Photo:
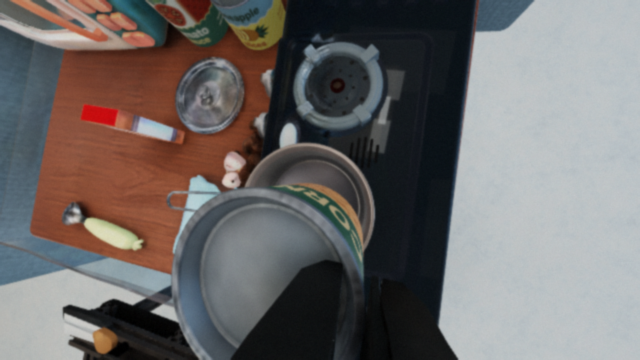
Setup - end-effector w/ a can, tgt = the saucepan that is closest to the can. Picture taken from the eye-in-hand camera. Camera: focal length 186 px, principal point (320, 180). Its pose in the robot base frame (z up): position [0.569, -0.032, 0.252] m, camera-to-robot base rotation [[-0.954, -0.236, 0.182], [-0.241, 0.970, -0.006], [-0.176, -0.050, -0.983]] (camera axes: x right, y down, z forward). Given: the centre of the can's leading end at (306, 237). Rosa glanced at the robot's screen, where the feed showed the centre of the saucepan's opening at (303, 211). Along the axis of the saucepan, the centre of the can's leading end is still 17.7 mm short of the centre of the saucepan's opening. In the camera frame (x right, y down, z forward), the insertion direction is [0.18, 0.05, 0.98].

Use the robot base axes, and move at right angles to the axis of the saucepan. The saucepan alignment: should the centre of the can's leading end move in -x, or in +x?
+x

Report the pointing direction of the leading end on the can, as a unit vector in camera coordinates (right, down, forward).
[0.22, -0.03, 0.98]

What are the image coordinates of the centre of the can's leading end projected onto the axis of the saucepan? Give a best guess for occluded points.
(295, 215)

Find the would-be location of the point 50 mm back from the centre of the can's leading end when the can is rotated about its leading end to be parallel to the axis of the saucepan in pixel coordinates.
(270, 275)

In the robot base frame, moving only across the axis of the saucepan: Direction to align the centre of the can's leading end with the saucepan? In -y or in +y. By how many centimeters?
-y, 1.1 cm

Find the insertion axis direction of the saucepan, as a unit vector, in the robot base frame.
[0.00, 0.00, -1.00]

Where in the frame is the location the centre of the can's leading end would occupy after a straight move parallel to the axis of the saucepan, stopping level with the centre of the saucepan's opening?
(312, 230)

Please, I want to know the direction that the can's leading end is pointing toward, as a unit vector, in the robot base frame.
[-0.03, -0.08, -1.00]

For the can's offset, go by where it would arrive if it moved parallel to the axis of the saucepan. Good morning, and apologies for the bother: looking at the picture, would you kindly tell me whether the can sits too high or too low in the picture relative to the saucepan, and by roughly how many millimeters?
Too low, by 13 mm

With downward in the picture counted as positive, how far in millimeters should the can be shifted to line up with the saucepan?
-13 mm

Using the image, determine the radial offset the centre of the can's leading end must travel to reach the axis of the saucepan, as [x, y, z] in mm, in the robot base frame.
[9.9, -10.9, 0.0]

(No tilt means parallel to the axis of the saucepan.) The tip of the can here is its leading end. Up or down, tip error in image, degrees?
Up 4°
